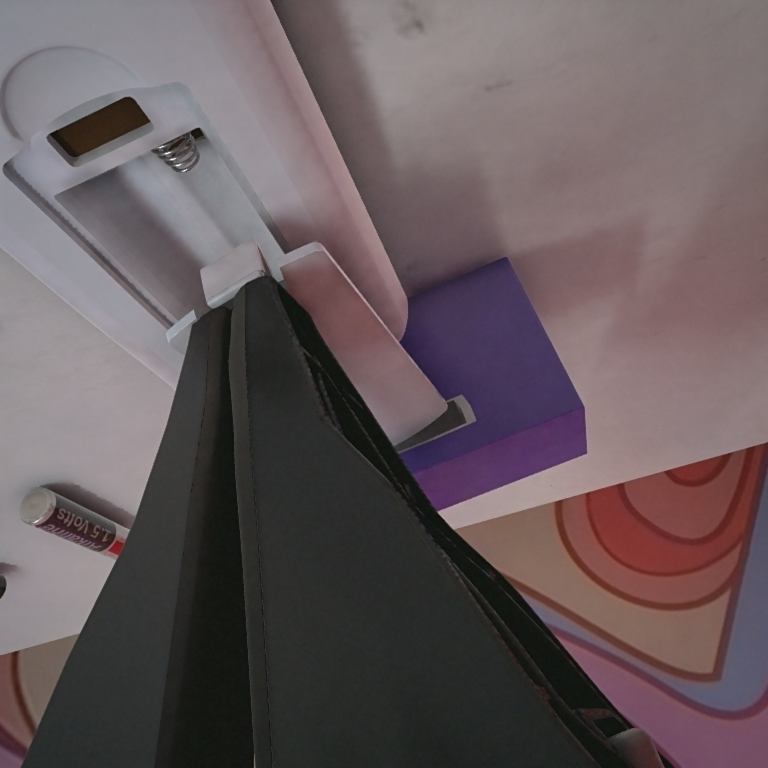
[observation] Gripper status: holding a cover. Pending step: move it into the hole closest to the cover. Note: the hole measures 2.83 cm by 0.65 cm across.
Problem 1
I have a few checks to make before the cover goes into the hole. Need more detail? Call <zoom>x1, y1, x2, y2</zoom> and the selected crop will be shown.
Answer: <zoom>180, 130, 580, 530</zoom>
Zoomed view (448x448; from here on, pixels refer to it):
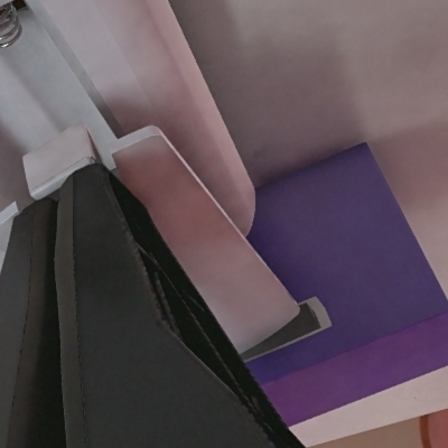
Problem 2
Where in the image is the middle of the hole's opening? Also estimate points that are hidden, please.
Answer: (246, 343)
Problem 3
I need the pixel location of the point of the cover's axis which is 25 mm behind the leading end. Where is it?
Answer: (190, 293)
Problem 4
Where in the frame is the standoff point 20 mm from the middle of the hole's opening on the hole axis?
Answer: (215, 298)
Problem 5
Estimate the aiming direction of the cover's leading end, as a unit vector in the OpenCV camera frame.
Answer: [0.37, 0.39, 0.84]
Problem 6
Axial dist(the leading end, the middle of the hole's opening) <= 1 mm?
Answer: Yes
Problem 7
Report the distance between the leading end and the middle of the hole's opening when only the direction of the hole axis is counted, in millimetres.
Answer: 0
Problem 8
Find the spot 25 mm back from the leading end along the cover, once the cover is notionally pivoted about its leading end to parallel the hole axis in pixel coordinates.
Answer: (204, 286)
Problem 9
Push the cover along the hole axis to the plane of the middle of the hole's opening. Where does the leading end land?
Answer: (245, 345)
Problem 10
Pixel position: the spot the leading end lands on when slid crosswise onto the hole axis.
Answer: (245, 342)
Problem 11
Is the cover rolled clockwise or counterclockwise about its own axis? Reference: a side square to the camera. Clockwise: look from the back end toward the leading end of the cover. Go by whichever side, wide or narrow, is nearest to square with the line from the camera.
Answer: Clockwise
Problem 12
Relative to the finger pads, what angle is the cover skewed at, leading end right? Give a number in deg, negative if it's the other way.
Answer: 0.9
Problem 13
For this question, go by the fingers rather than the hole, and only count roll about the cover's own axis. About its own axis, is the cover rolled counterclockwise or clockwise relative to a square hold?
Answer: Counterclockwise
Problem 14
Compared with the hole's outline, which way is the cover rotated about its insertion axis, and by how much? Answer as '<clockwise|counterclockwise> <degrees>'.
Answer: counterclockwise 4.5
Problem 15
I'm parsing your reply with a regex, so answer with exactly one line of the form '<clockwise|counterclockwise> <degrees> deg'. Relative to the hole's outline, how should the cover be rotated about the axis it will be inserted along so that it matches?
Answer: clockwise 4.5 deg
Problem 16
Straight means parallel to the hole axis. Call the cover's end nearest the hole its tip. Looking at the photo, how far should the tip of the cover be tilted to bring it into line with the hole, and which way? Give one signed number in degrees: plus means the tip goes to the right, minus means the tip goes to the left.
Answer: -5.5°
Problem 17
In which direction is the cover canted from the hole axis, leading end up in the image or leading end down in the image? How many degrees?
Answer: 2.2° up
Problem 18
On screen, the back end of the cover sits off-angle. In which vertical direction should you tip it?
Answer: Up
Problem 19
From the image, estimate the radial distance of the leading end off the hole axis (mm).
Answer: 0
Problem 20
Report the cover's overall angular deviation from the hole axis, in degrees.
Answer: 5.9
